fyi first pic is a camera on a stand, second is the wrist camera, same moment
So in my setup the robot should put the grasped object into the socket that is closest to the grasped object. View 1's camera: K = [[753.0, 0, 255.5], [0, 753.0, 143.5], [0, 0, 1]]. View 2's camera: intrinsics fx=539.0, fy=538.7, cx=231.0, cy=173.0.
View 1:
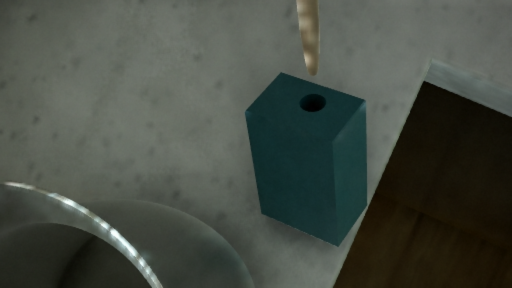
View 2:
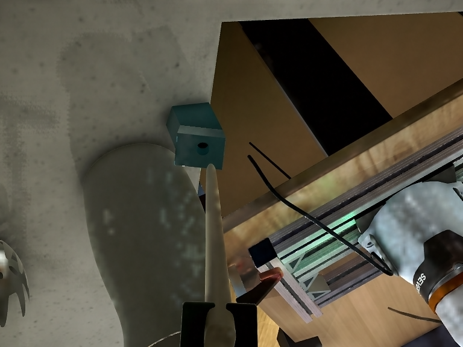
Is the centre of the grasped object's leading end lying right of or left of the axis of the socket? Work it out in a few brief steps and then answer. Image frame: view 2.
Leading end at (210, 165), socket at (202, 148)
Gap along the axis ≈ 17.8 mm
Pushed straight in, it lands at (210, 160)
Its miss has a component of 7.3 px right
Scale that way ≈ 1.63 px/mm
Offset = 7.3 / 1.63 = 4.5 mm
So: right
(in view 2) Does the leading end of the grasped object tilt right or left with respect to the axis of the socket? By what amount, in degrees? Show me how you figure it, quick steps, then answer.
Leading end at (210, 165)
50 mm back along its center line: (211, 182)
If it were straight, that would be at (212, 183)
The difference has a component of 0.9 px left
At about 2.03 px/mm, that's 0.9 / 2.03 = 0.4 mm
Its rear end leans asin(0.4 / 50) = 0° that way
So: 0°
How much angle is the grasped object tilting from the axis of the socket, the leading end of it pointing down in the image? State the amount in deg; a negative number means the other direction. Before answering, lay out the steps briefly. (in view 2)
Leading end at (210, 165)
50 mm back along its center line: (211, 182)
If it were straight, that would be at (212, 183)
The difference has a component of 0.7 px up in the image
At about 1.98 px/mm, that's 0.7 / 1.98 = 0.4 mm
Its rear end leans asin(0.4 / 50) = 0° that way
So: 0
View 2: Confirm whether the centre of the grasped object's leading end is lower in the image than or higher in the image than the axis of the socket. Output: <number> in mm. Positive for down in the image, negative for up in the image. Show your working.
Leading end at (210, 165), socket at (202, 148)
Gap along the axis ≈ 17.8 mm
Pushed straight in, it lands at (210, 160)
Its miss has a component of 11.7 px down in the image
Scale that way ≈ 1.61 px/mm
Offset = 11.7 / 1.61 = 7.3 mm
So: 7.3
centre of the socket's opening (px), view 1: (312, 102)
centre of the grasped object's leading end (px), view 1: (313, 74)
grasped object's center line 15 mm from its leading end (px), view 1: (309, 29)
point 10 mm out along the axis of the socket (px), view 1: (310, 76)
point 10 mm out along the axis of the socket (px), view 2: (202, 151)
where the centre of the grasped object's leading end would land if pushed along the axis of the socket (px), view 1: (316, 122)
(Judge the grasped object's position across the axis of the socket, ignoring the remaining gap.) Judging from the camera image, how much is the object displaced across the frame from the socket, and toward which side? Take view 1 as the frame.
0.8 mm toward the right
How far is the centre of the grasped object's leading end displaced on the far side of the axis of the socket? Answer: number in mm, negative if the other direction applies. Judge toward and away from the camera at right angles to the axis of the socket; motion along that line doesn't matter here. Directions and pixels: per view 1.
-8.5
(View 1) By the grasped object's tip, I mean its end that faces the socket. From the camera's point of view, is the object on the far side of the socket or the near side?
The near side
